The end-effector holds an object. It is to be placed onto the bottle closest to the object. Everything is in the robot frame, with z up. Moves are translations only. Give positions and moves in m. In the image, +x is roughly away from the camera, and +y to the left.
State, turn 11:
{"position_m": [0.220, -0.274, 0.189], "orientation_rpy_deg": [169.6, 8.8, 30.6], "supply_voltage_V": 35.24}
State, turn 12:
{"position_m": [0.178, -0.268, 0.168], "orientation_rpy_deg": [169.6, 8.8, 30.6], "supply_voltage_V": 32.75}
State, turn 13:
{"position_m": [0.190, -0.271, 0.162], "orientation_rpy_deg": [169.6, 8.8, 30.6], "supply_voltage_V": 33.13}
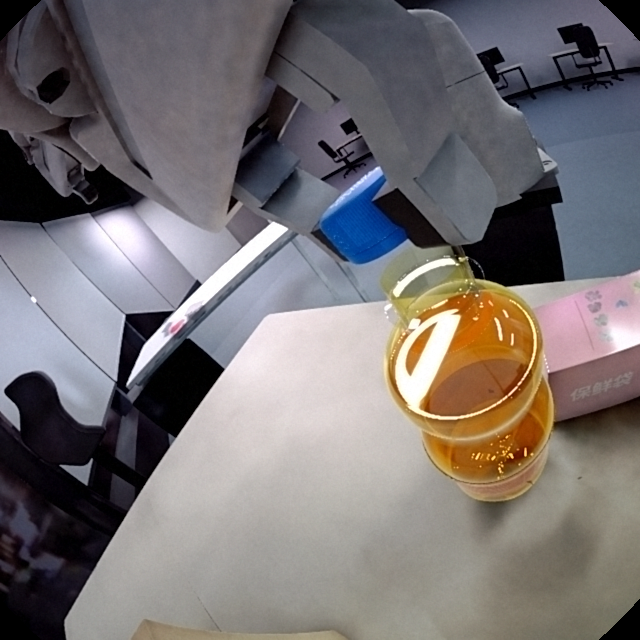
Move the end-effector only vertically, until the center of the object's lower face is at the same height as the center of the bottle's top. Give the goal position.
[0.190, -0.271, 0.144]
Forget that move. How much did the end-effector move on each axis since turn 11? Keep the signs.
[-0.030, 0.003, -0.027]
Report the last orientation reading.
[169.6, 8.8, 30.6]
